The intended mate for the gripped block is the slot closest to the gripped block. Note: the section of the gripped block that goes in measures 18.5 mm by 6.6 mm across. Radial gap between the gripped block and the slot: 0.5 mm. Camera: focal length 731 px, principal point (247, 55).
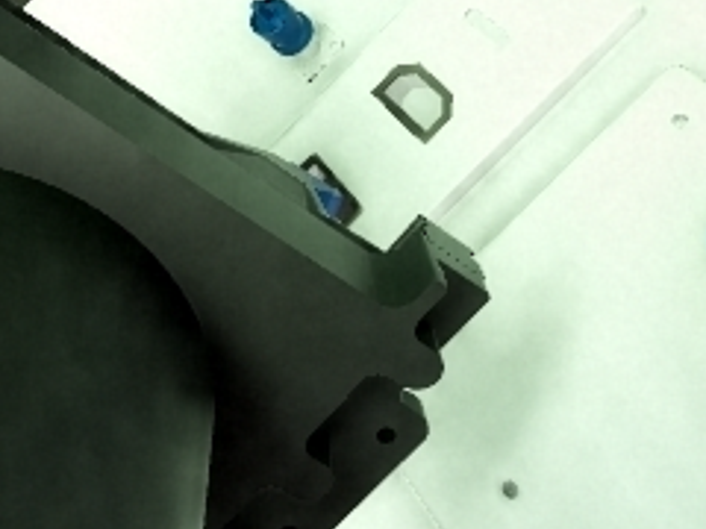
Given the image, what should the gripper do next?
Tilt the gripped block's tail end 12° toward the top of the picture and 4° away from the viewer, pivoting on its leading end. Roll it 15° clockwise, as seen from its tail end. Then push it straight in.
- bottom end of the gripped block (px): (313, 189)
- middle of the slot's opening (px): (323, 194)
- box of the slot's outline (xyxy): [296, 162, 353, 229]
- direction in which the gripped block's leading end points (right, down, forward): [0.57, 0.17, 0.80]
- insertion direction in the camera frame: [0.55, 0.38, 0.75]
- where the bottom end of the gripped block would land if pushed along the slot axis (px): (324, 195)
